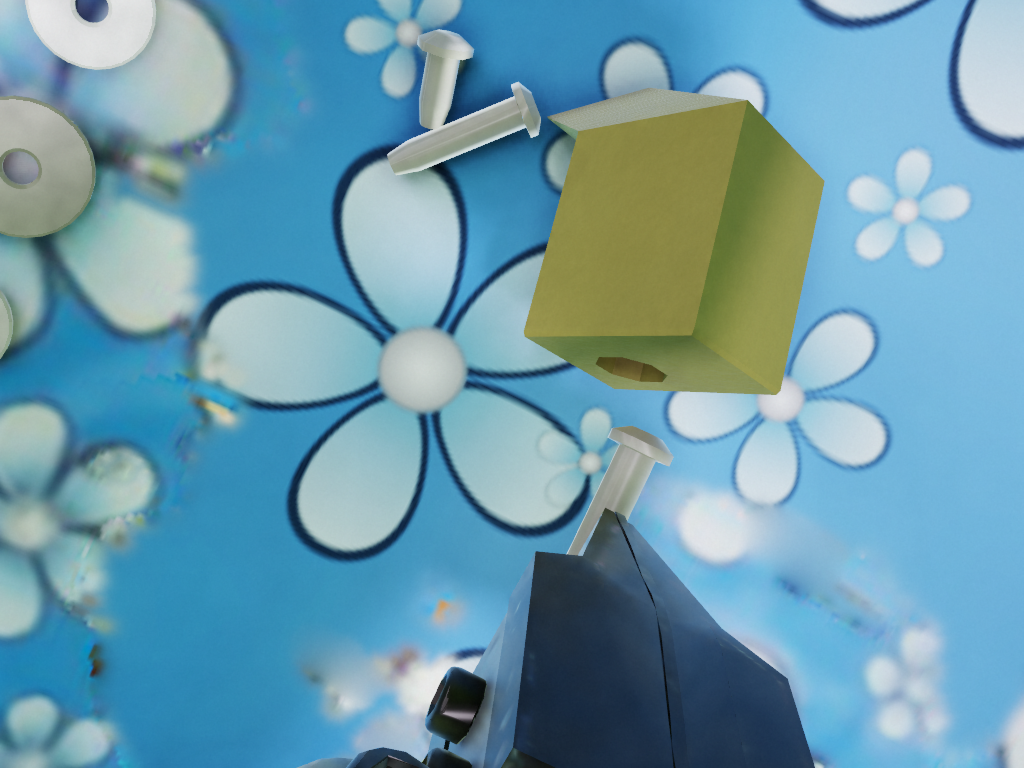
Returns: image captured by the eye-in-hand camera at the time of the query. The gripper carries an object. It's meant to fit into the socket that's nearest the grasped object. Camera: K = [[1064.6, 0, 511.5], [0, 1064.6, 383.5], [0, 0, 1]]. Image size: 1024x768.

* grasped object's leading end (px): [646, 432]
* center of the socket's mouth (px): [631, 369]
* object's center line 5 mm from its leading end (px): [628, 471]
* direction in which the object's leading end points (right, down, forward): [0.44, -0.90, 0.03]
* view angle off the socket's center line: 74°
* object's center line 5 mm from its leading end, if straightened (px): [637, 473]
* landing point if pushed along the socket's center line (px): [660, 374]
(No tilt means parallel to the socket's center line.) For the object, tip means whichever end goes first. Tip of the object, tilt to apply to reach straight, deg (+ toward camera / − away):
-10°
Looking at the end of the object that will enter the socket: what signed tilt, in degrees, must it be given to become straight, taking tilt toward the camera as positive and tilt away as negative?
-10°
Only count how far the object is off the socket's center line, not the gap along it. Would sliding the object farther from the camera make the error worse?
No
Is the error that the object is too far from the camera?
No
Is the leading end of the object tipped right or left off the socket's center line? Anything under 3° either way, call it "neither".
right
